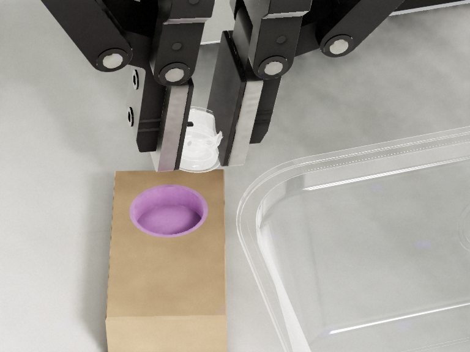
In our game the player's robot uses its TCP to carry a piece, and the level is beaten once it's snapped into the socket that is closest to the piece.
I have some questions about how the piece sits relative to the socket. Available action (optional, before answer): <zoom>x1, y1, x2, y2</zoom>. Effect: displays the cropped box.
<zoom>70, 70, 270, 270</zoom>
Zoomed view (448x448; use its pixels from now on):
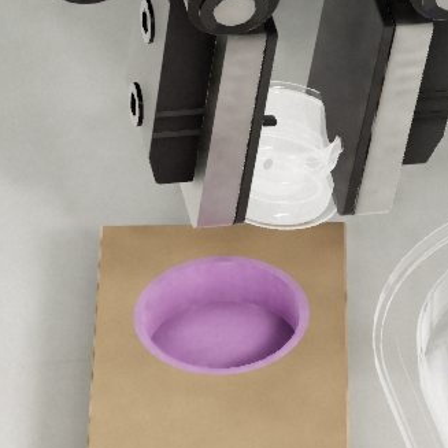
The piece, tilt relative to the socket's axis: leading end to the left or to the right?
left
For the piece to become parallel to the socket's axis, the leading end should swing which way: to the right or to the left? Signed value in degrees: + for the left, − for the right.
-11
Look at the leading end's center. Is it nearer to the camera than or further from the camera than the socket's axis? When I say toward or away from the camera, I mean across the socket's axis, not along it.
further
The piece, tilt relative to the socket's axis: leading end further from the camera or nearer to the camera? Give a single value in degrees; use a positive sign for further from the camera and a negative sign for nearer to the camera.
-6
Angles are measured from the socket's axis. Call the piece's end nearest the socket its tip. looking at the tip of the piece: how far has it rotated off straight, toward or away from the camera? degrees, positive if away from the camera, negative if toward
-6°
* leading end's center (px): [270, 192]
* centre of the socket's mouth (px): [221, 314]
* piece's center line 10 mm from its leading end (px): [282, 130]
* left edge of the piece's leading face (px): [198, 183]
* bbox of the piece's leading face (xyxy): [199, 150, 341, 234]
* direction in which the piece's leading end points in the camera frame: [-0.18, 0.81, 0.56]
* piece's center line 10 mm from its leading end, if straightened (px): [268, 134]
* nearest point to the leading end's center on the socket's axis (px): [217, 227]
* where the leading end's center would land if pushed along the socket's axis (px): [273, 278]
